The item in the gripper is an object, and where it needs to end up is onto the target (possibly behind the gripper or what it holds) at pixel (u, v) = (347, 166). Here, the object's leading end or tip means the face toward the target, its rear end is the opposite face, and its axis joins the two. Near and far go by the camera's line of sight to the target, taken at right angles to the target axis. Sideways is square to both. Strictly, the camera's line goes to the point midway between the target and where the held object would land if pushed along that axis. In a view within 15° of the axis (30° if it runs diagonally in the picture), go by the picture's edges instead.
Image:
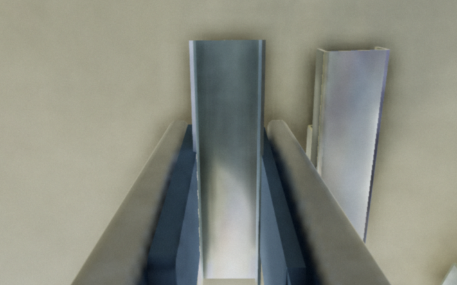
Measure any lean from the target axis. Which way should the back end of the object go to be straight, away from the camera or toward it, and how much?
Away from the camera, 3.7 degrees.
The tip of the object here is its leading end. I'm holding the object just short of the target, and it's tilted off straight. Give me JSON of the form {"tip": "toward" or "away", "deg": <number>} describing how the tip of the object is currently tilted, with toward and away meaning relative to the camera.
{"tip": "away", "deg": 3.7}
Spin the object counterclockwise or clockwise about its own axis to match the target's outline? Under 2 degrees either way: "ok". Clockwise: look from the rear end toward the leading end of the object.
ok
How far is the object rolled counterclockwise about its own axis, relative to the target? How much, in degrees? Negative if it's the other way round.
-1.3
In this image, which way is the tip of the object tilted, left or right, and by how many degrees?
Left, 1.5 degrees
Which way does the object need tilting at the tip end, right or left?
Right
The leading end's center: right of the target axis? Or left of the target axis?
left
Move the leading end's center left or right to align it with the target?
right
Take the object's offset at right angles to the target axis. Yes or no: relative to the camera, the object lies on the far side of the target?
No
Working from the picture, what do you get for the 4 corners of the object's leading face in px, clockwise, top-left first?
(192, 40), (262, 39), (257, 276), (200, 276)
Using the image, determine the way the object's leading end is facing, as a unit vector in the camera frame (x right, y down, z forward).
[0.00, -0.27, 0.96]
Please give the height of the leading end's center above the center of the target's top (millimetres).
4 mm
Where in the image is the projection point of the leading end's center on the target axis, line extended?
(353, 175)
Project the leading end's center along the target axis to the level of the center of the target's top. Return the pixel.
(228, 161)
